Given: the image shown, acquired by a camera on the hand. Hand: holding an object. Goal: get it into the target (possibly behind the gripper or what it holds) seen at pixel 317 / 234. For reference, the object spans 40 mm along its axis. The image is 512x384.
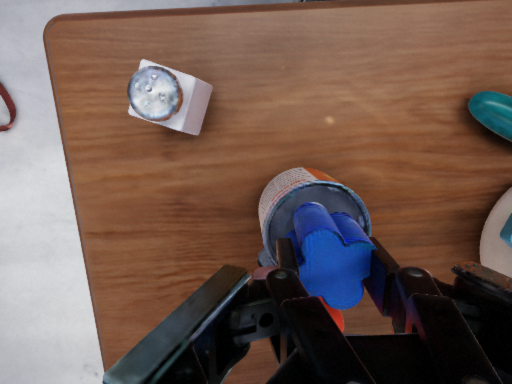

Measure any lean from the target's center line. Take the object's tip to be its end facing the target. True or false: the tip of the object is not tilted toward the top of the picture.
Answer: False
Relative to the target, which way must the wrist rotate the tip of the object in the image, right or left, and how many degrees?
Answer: Left, 3.6 degrees
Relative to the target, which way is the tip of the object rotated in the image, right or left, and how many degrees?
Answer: Right, 3.6 degrees
